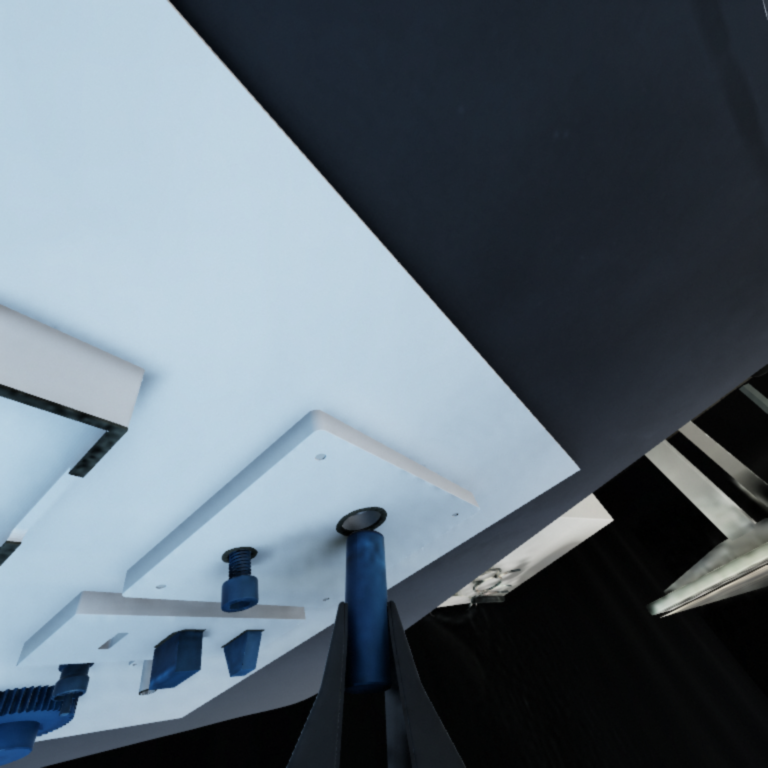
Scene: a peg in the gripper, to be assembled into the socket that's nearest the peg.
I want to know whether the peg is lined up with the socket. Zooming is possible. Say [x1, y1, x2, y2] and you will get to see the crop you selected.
[250, 478, 540, 768]
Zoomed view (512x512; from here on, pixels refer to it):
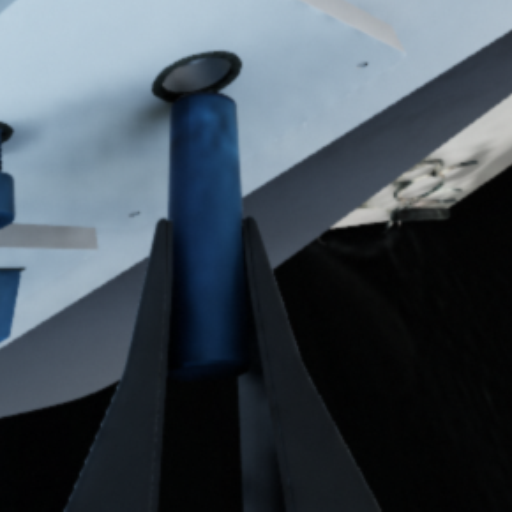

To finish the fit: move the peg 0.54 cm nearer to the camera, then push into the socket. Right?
Not yet. Swing the peg's back end 13° to the right and 3° further from the camera, pivoting on its leading end. Then make that move, and guide it straight in.

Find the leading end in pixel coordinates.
[203, 106]

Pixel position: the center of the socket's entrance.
[197, 77]

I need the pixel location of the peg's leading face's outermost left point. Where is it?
[170, 109]

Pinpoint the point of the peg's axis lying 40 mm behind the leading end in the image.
[206, 309]

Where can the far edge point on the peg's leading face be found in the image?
[207, 121]

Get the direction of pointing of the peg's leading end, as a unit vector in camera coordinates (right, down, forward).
[-0.05, -0.66, 0.75]

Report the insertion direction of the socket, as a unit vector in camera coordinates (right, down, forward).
[-0.28, -0.65, 0.70]

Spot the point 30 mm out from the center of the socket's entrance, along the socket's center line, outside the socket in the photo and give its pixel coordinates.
[232, 210]

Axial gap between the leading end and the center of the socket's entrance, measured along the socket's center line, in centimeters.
0.48 cm

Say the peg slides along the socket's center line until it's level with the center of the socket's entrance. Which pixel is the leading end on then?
[198, 87]
